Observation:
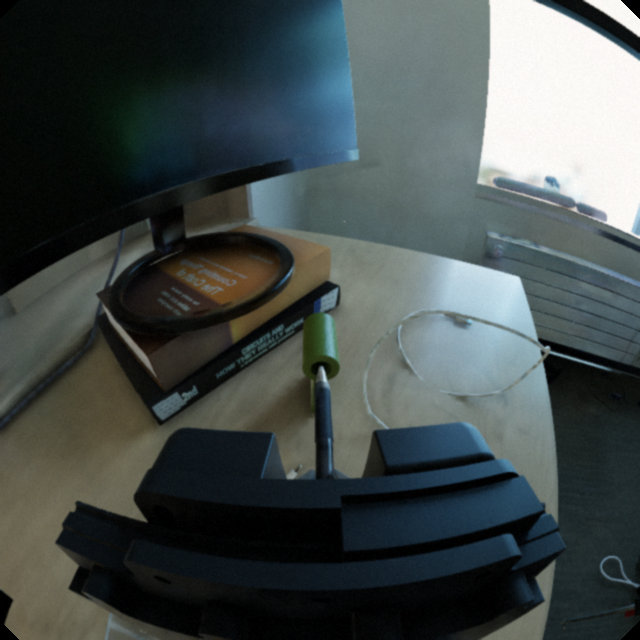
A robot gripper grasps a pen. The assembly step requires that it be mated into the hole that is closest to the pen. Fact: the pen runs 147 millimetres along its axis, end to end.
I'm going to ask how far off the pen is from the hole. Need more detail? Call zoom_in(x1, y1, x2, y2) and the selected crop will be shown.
zoom_in(270, 330, 370, 430)
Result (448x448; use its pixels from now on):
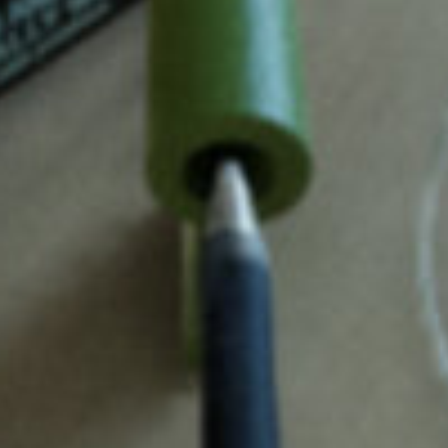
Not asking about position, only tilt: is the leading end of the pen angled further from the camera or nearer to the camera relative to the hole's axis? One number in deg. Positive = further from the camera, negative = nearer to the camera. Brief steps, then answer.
If it were straight, the pen would be seen about 46° from end-on
It's seen about 48° from end-on
Its back end leans 48 - 46 = 2° further from the camera, so its leading end points nearer to the camera
Answer: -2
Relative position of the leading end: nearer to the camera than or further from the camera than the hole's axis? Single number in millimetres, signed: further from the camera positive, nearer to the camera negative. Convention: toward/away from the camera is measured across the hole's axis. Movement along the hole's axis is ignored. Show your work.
Leading end at (229, 167), hole at (229, 174)
Gap along the axis ≈ 7.8 mm
Pushed straight in, it lands at (228, 131)
Its miss has a component of 42.9 px nearer to the camera
Scale that way ≈ 4.32 px/mm
Offset = 42.9 / 4.32 = 9.9 mm
Answer: -9.9
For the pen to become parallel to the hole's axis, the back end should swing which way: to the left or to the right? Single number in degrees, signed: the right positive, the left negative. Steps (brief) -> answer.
Leading end at (229, 167)
30 mm back along its center line: (232, 325)
If it were straight, that would be at (235, 321)
The difference has a component of 3.3 px to the left
At about 7.17 px/mm, that's 3.3 / 7.17 = 0.5 mm
Its back end leans asin(0.5 / 30) = 1° that way, so its leading end points to the right
Answer: 1
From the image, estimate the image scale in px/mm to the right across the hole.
6.1
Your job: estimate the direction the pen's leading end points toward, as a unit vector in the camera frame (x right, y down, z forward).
[-0.01, -0.63, 0.77]
